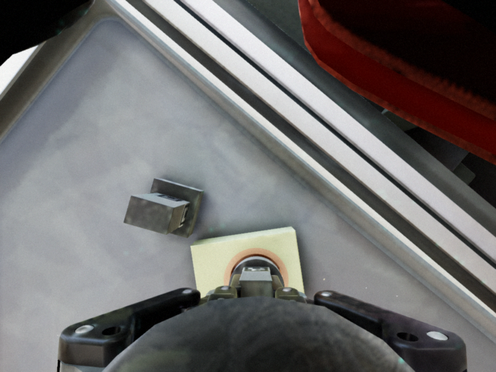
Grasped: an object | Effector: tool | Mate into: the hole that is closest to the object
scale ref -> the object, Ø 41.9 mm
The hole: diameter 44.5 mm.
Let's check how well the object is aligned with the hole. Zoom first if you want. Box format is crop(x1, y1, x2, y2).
crop(210, 230, 320, 340)
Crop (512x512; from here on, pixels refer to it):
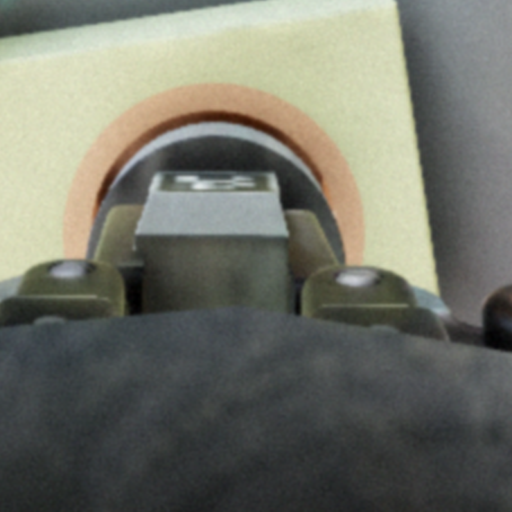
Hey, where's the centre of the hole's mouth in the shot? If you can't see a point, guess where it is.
[213, 233]
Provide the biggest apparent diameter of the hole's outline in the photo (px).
246 px
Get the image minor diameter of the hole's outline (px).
244 px
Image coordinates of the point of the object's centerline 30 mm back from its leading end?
[214, 288]
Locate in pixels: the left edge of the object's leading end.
[97, 254]
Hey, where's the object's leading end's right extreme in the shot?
[336, 236]
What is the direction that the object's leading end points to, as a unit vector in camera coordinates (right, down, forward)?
[0.04, 0.16, 0.99]
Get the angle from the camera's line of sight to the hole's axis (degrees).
21°
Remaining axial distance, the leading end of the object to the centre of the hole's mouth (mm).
6.4 mm
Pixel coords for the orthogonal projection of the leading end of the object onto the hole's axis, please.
[215, 247]
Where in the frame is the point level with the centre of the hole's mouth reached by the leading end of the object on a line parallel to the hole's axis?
[215, 231]
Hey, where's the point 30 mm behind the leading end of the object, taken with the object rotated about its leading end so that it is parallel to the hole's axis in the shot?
[222, 322]
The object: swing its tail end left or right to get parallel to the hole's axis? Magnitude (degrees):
Right, 1°
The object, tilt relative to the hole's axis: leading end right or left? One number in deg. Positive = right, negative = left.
+1
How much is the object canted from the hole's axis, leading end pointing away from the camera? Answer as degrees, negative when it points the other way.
+10
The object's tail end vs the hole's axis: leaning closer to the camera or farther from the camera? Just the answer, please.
Closer
